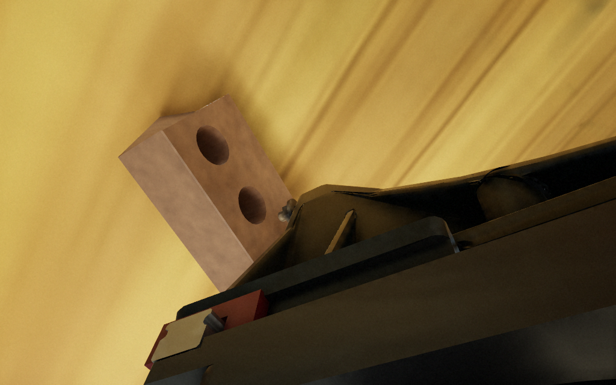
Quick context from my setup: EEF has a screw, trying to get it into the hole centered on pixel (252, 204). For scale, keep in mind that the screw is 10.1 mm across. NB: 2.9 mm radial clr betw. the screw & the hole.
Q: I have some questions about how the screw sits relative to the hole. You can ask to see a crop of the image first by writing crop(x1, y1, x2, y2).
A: crop(210, 160, 330, 280)
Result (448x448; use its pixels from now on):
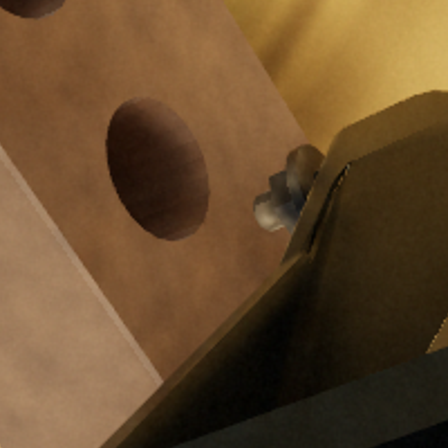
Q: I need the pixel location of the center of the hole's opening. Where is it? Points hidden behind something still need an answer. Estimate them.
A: (159,168)
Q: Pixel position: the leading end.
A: (261,214)
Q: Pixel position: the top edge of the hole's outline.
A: (133,97)
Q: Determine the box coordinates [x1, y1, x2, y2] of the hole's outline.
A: [105, 97, 209, 241]
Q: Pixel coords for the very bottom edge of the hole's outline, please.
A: (185,239)
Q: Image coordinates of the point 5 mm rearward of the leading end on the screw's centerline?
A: (300,198)
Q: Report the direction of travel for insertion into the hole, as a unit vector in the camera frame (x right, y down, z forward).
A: [-0.81, 0.30, 0.50]
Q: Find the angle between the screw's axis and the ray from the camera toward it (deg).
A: 63
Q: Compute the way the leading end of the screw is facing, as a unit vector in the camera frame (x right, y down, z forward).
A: [-0.86, 0.36, 0.36]
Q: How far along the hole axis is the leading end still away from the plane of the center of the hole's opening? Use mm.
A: 6.1 mm
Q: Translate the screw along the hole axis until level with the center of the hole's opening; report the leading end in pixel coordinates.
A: (218,229)
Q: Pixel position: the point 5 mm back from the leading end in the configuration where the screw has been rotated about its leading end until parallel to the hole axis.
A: (298,201)
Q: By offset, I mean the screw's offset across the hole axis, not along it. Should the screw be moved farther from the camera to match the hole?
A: No
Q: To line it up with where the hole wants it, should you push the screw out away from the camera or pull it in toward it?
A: Pull in
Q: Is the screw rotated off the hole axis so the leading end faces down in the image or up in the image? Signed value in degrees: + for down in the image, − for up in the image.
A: 2
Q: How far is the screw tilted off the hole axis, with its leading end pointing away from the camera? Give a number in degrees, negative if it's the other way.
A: -9
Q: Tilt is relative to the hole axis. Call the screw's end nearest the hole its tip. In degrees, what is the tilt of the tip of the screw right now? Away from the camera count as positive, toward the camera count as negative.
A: -9°
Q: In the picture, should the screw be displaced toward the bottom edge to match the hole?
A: No
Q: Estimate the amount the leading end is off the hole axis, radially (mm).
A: 10.3
